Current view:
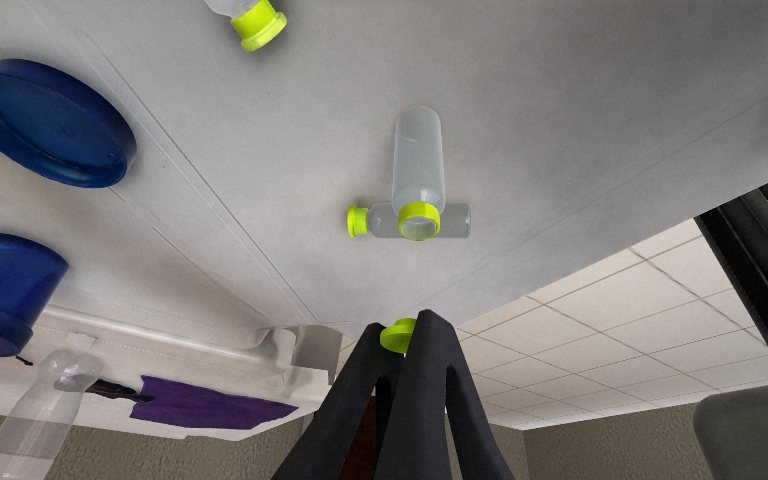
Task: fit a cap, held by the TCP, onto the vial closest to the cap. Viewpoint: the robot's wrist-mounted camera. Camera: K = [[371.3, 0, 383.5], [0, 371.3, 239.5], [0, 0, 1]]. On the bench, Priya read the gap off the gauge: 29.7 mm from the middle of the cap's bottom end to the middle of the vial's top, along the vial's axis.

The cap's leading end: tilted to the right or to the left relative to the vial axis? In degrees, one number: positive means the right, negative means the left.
1

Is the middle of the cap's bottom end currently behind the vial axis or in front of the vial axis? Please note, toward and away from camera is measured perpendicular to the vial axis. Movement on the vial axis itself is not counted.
behind

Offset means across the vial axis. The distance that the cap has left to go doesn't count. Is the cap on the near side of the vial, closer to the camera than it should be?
No

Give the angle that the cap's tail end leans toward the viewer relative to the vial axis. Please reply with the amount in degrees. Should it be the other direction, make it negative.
-1

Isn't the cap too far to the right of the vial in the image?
No

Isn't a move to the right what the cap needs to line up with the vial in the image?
Yes
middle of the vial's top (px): (418, 228)
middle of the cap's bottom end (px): (410, 324)
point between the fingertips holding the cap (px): (409, 322)
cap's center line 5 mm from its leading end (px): (409, 339)
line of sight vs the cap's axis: 67°
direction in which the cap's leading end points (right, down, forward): [0.08, -0.81, 0.59]
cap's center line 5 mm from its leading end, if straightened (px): (409, 339)
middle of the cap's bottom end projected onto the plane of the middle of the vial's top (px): (411, 246)
